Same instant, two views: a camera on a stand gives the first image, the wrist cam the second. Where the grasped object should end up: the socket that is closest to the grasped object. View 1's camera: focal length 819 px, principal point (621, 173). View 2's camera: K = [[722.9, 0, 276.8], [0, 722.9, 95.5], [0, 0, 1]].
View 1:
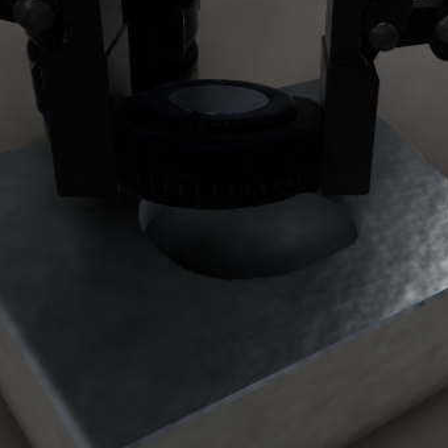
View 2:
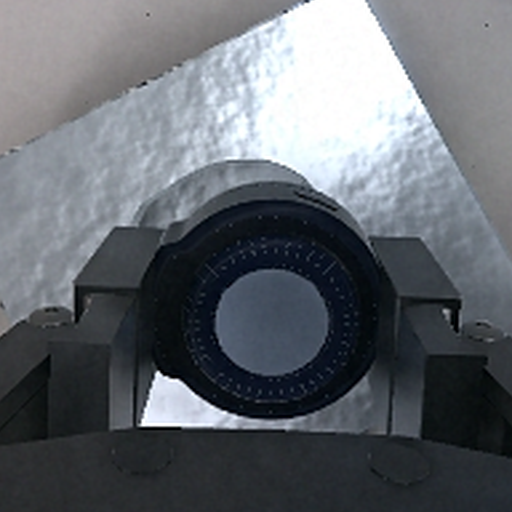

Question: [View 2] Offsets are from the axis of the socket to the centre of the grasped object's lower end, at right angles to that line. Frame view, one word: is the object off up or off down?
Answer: down
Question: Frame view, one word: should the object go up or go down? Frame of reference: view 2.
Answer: up
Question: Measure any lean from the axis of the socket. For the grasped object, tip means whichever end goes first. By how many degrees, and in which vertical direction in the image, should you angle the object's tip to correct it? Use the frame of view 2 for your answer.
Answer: 17° down
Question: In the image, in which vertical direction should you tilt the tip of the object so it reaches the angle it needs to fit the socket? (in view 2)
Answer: Down
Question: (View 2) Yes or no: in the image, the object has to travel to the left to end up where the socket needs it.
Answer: Yes
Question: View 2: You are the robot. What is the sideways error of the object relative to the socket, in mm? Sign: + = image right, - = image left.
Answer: +4.4 mm
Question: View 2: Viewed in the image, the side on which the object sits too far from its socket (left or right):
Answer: Right
